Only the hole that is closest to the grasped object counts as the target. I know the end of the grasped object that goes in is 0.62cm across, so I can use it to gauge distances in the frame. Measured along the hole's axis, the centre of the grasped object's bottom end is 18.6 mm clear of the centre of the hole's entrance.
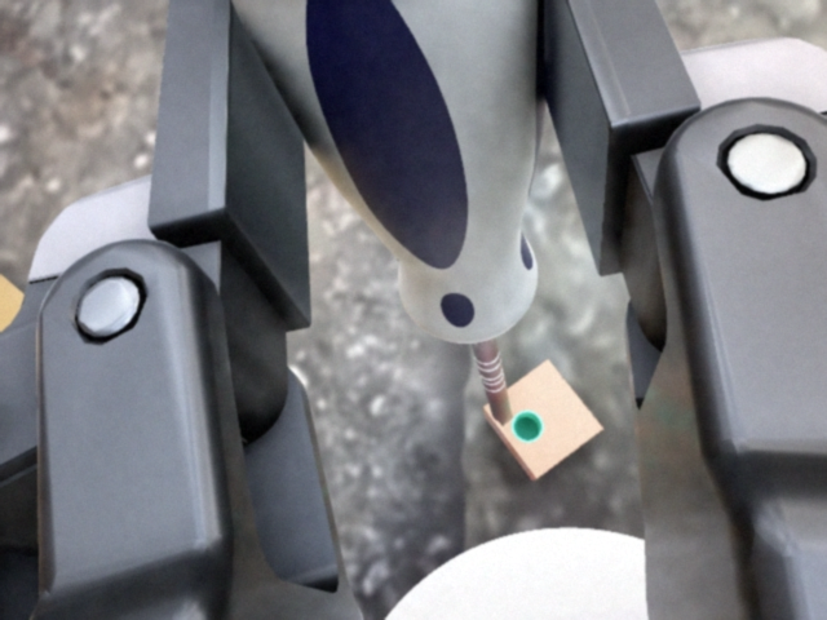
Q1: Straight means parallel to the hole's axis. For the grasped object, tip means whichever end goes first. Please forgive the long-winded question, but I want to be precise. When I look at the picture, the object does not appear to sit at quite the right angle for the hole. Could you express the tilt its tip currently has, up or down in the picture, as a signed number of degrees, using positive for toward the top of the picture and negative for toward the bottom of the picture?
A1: -10°

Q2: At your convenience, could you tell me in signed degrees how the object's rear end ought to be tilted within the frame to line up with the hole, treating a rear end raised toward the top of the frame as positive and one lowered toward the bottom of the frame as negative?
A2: -10°

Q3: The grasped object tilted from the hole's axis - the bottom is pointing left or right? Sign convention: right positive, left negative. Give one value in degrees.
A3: 4

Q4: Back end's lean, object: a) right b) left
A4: b

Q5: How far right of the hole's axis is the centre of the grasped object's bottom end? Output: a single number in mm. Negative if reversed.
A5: -8.3
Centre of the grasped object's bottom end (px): (504, 423)
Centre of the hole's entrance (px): (527, 426)
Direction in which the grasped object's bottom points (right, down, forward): [0.18, 0.41, 0.89]
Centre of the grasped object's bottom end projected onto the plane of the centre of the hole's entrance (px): (504, 427)
